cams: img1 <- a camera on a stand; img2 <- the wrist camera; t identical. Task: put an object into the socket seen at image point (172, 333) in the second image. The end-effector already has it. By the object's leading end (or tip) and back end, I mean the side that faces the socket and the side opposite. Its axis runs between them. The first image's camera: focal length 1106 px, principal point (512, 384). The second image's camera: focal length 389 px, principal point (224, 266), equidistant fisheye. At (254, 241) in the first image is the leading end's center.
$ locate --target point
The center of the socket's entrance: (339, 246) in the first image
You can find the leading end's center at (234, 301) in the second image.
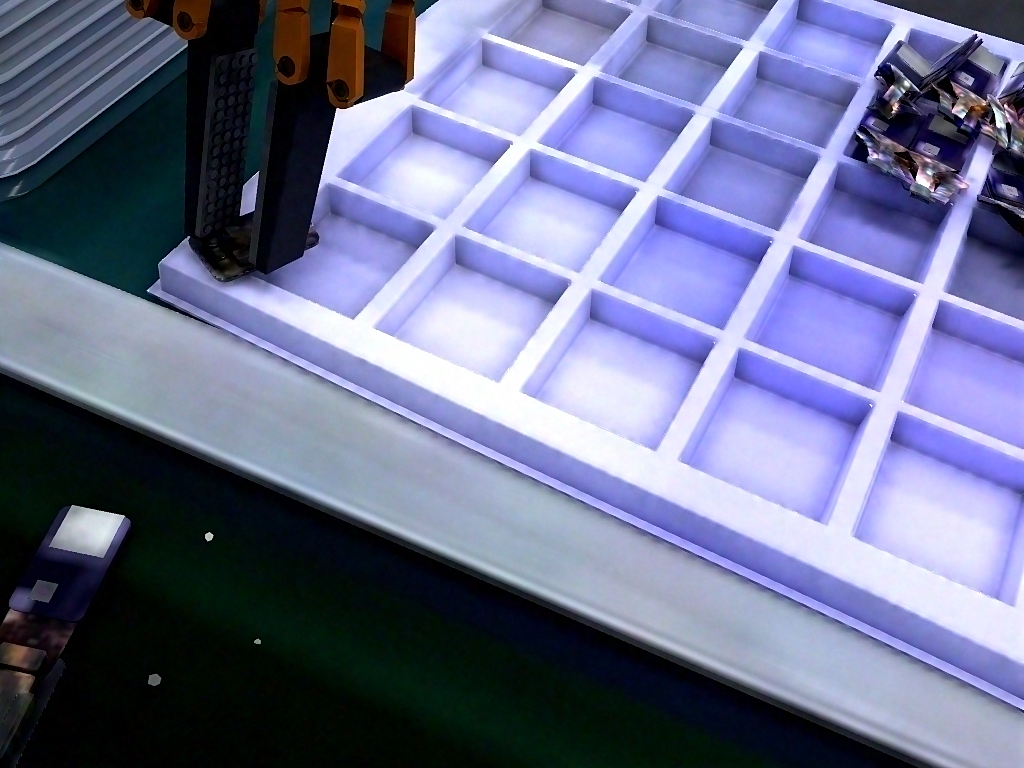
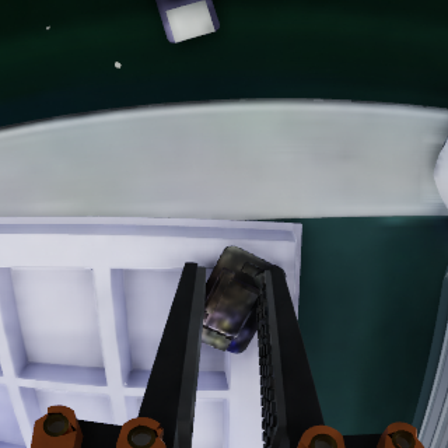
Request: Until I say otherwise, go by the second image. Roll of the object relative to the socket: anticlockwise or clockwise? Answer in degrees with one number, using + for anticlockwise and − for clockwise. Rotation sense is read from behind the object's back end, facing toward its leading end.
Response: -26
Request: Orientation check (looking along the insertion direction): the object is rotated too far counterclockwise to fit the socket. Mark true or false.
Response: False
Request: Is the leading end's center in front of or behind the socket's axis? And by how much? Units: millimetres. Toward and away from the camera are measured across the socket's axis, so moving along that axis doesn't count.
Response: 17 mm in front
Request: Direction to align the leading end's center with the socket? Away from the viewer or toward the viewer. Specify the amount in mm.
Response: 17 mm away
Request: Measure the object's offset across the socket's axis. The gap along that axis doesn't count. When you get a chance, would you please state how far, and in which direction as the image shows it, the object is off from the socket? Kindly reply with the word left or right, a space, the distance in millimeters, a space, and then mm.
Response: right 23 mm
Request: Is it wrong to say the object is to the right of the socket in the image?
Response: No
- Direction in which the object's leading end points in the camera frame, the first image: [-0.07, 0.65, 0.76]
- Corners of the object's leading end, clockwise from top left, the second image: (227, 241), (289, 271), (241, 355), (182, 329)
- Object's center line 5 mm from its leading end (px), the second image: (235, 306)
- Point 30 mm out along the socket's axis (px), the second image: (162, 374)
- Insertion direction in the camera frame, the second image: [-0.01, -0.30, 0.95]
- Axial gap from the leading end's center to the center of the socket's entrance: 2 mm
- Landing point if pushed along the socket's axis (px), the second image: (234, 299)
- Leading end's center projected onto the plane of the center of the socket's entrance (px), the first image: (255, 246)
